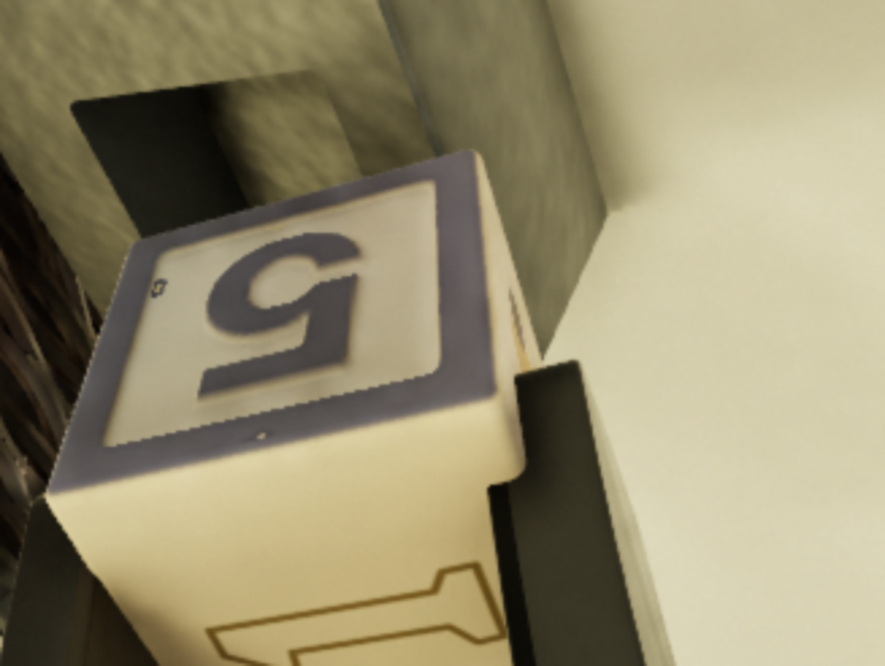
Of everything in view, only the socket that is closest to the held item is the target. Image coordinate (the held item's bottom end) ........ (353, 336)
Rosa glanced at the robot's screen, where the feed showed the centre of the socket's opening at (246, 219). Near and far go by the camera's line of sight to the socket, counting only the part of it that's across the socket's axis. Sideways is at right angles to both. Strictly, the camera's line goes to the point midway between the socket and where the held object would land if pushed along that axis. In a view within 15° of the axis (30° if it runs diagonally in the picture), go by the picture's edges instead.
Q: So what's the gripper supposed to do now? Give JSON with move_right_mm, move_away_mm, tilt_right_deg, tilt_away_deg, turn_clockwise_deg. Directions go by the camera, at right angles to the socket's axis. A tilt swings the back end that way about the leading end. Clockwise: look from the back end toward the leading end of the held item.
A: {"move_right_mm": -14.6, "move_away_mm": 10.7, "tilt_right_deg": -15, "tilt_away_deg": 19, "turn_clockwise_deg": -2}
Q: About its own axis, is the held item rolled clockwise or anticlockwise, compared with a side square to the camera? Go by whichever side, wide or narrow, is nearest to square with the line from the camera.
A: anticlockwise
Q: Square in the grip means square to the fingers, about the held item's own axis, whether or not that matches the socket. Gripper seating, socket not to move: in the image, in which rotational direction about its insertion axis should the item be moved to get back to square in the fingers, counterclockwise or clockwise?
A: Counterclockwise
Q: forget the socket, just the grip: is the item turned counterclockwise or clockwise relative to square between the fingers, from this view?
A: clockwise
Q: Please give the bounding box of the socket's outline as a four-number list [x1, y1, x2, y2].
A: [65, 68, 429, 337]
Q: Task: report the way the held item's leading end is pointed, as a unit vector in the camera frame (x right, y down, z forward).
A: [0.07, -0.58, 0.81]
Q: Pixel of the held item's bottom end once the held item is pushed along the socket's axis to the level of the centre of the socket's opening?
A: (410, 243)
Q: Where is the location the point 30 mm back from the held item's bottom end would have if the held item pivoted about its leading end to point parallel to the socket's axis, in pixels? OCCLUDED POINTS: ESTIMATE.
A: (183, 615)
